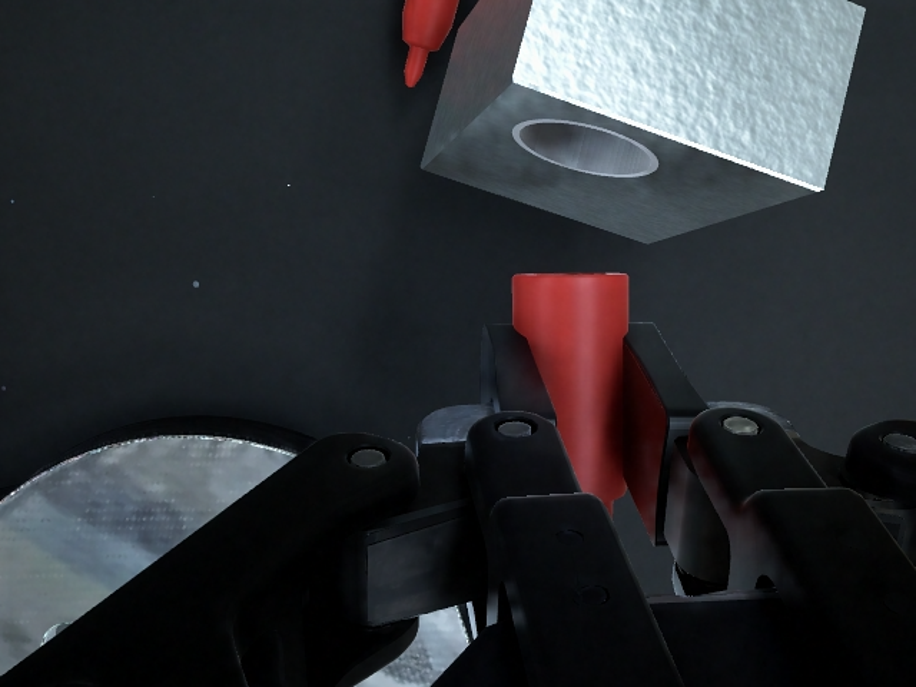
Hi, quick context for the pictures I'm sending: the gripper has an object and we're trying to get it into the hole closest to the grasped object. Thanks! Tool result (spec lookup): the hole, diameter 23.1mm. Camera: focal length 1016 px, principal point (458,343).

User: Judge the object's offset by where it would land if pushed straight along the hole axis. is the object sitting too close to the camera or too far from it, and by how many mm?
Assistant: too close to the camera, 4.3 mm
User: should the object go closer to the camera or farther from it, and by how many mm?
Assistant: farther from the camera, 4.3 mm
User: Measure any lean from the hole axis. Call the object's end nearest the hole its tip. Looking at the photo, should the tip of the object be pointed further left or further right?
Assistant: It should be pointed further right.
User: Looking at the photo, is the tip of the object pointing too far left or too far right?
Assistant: It's pointing too far left.
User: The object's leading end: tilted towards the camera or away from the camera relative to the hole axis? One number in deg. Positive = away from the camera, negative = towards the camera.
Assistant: -12
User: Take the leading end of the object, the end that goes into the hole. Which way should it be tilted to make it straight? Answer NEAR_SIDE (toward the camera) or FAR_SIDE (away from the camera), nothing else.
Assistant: FAR_SIDE
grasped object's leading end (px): (570,274)
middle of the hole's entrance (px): (584,149)
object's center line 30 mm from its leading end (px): (570,453)
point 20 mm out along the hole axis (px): (555,260)
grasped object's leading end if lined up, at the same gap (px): (552,274)
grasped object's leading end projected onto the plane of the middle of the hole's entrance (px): (603,145)
